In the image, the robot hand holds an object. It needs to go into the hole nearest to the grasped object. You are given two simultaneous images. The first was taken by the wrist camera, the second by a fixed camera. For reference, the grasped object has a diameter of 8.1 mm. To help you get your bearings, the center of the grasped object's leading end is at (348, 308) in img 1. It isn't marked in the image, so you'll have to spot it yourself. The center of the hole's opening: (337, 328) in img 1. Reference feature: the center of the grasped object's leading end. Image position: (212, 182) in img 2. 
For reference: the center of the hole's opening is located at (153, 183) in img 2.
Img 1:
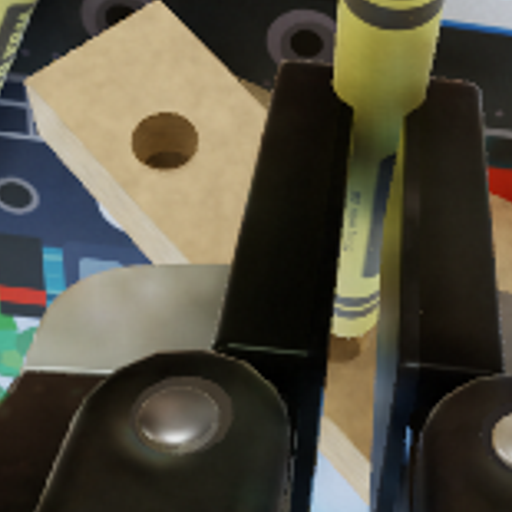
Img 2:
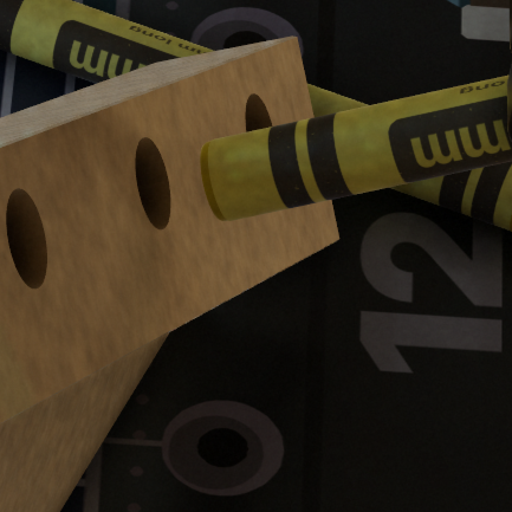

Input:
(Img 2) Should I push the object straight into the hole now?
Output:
Not yet. Swing the object's tail end 3.4 deg to the near side, pivoting on its leading end. Shift the object 0.0009 m toward the top of the picture. Then push it straight in.
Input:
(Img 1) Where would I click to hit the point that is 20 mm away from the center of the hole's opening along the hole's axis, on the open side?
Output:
(355, 273)
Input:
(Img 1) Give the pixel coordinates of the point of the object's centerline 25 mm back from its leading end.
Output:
(360, 224)
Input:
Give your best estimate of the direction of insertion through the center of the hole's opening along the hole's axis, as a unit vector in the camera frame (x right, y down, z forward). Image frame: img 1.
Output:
[-0.19, 0.50, 0.84]
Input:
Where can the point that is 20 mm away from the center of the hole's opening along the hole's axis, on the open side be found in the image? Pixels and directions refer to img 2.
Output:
(345, 147)
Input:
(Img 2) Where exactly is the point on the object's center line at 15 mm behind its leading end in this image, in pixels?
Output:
(358, 150)
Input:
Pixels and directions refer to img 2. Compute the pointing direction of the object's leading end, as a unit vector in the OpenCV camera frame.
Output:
[-0.95, 0.20, 0.22]
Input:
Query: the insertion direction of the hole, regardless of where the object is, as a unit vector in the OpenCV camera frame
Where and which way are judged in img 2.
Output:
[-0.94, 0.17, 0.28]
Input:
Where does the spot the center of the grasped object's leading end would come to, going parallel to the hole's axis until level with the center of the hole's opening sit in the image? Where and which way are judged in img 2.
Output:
(155, 192)
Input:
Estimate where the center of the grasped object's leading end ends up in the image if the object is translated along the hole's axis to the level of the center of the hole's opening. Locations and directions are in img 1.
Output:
(343, 323)
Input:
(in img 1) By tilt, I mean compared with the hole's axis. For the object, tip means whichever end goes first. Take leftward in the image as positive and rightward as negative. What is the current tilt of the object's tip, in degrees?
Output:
-3.7°
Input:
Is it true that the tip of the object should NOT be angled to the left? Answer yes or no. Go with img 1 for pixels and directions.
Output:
no
